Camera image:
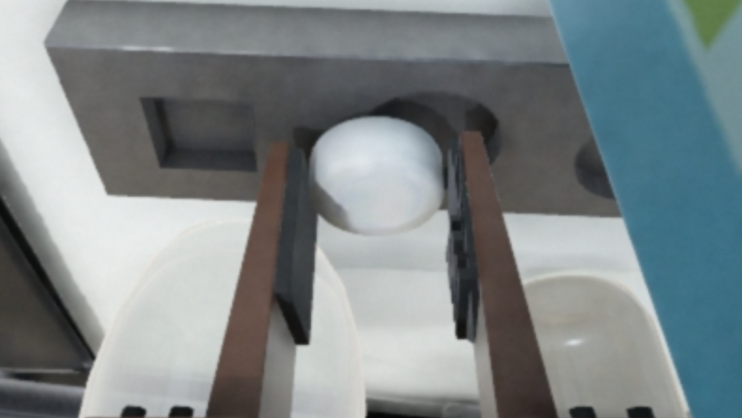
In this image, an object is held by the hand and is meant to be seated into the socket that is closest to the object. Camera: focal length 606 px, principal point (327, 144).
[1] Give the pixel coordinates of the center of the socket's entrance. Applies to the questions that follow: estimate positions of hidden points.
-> (426, 146)
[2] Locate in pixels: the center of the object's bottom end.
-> (375, 161)
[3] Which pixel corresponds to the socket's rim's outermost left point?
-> (351, 149)
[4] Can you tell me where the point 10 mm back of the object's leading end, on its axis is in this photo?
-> (375, 194)
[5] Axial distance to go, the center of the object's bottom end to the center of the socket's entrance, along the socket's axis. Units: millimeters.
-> 5 mm
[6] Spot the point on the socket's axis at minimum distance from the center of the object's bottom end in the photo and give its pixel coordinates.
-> (427, 161)
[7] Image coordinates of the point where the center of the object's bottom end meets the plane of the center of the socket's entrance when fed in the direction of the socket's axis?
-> (375, 145)
